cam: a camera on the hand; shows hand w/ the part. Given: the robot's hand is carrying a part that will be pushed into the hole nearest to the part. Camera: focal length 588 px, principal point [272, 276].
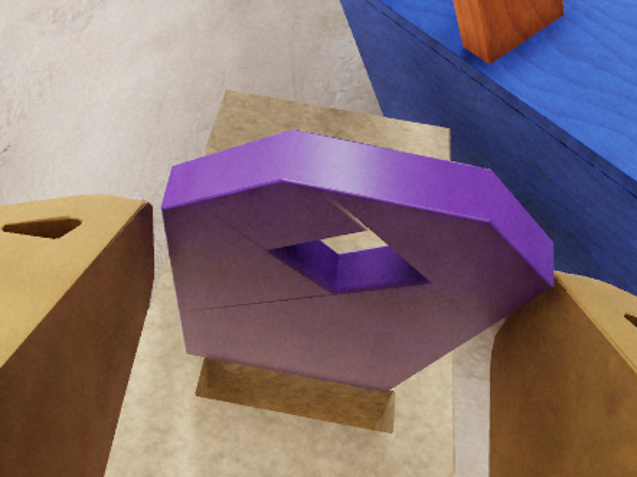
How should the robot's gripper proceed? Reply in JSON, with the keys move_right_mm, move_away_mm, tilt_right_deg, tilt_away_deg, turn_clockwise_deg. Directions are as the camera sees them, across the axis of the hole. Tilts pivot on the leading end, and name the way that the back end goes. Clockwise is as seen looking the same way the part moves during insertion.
{"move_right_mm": 2.9, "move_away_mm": 2.9, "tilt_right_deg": -4, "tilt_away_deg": 14, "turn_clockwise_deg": 1}
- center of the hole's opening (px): [296, 393]
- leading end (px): [289, 359]
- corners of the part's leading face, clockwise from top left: [191, 327], [390, 365], [387, 393], [185, 354]
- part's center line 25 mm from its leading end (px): [311, 318]
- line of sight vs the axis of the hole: 25°
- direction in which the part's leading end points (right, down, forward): [-0.10, 0.36, 0.93]
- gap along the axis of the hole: 19 mm
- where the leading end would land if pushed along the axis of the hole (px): [279, 402]
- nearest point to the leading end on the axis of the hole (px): [308, 349]
